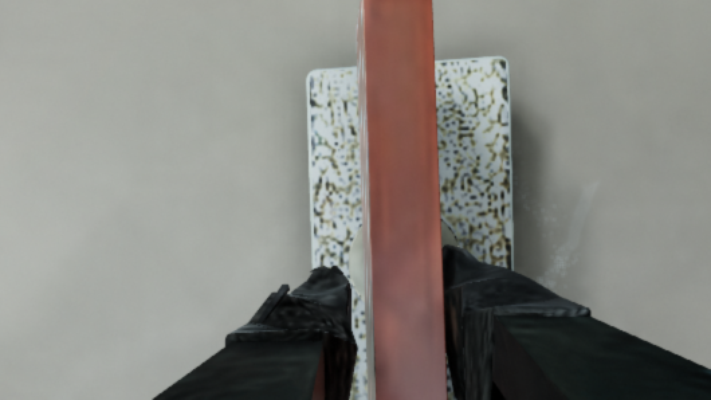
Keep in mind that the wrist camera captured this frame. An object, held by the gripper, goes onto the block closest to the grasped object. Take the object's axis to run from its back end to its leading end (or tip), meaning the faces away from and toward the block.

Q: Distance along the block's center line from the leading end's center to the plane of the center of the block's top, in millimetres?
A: Unclear when looking along the axis: about 5 to 23 mm. A side view would settle it.
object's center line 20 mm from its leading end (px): (403, 258)
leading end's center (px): (393, 256)
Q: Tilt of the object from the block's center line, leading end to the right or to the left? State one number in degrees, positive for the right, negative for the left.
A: 0
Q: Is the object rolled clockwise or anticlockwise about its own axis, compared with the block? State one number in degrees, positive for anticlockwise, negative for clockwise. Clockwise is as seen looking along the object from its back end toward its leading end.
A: 1
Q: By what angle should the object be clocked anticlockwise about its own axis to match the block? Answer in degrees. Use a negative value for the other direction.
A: -1
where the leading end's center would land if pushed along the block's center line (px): (385, 254)
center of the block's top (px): (411, 255)
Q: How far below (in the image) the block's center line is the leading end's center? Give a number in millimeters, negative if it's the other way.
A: -0.2
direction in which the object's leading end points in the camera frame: [0.00, 0.08, 1.00]
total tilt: 0°
